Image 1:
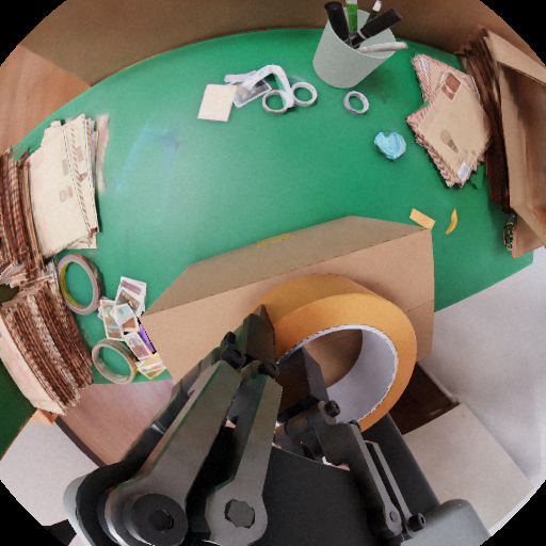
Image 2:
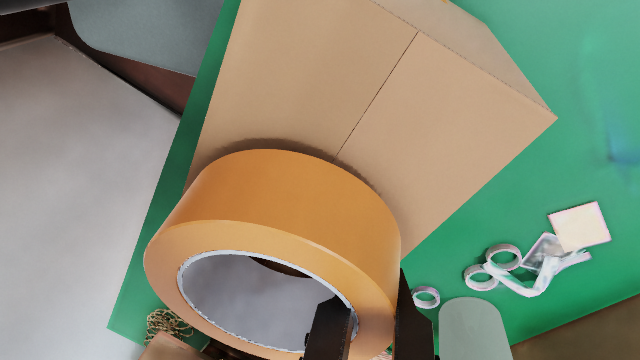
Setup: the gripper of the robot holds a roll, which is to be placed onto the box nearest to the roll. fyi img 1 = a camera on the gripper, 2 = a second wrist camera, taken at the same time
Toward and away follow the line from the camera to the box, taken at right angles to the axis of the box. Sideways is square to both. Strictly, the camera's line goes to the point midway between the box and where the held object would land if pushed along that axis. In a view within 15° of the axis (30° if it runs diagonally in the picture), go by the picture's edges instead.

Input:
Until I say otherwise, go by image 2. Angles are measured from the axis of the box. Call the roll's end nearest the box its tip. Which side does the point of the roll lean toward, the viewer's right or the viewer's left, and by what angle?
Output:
The viewer's left, 2°

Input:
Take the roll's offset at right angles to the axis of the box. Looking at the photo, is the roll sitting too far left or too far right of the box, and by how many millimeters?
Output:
Too far right, 2.3 mm

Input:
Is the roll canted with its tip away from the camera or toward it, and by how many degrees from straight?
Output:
Tip toward the camera, 5°
